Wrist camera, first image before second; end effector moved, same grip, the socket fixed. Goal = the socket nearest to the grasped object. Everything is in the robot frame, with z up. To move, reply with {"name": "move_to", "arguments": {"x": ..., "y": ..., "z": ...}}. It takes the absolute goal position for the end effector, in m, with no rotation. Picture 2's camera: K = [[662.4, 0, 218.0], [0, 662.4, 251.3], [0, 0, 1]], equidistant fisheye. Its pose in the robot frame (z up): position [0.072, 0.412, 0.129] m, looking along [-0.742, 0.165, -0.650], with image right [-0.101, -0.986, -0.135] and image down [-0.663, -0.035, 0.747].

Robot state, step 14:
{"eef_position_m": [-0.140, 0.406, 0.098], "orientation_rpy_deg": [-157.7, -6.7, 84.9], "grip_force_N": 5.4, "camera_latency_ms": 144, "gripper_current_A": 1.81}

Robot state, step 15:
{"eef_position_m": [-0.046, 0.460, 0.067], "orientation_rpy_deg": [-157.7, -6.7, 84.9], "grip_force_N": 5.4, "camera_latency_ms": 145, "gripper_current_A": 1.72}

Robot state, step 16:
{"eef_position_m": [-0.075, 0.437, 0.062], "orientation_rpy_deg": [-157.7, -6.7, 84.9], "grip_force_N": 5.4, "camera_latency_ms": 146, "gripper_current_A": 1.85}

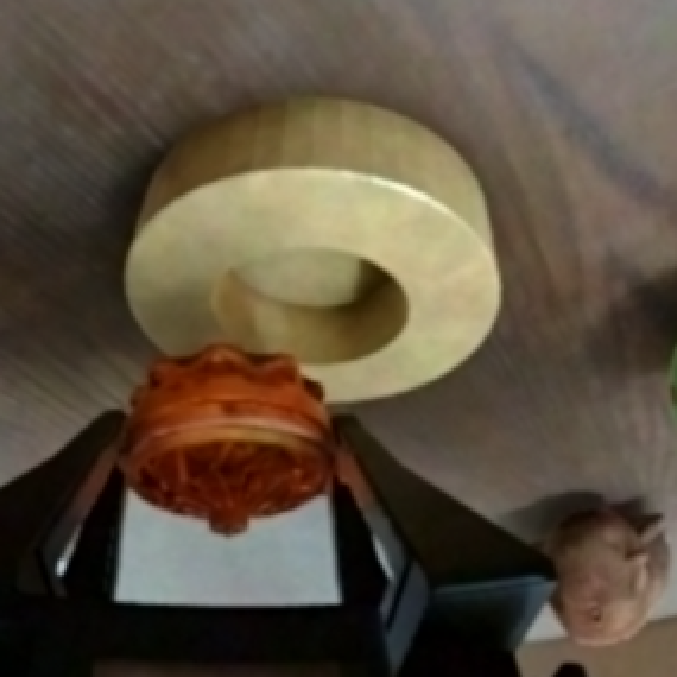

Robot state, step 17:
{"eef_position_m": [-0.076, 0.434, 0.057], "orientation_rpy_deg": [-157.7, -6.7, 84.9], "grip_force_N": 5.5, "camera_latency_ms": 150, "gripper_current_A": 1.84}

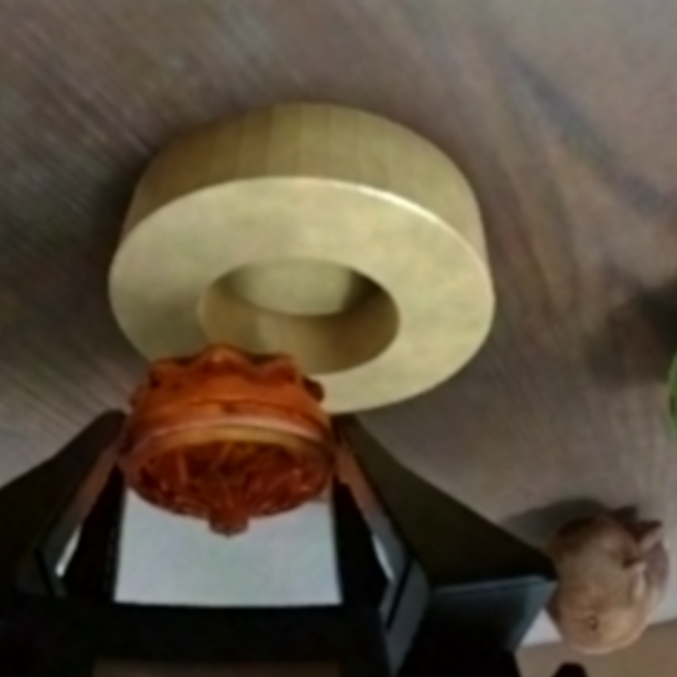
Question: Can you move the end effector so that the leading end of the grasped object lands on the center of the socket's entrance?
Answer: {"name": "move_to", "arguments": {"x": -0.070, "y": 0.417, "z": 0.036}}
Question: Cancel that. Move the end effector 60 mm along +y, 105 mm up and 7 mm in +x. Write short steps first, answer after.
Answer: Now at [-0.076, 0.434, 0.057]
Move by [0.007, 0.060, 0.105]
x: -0.076 + 0.007 = -0.069
y: 0.434 + 0.060 = 0.494
z: 0.057 + 0.105 = 0.162
Answer: {"name": "move_to", "arguments": {"x": -0.069, "y": 0.494, "z": 0.162}}
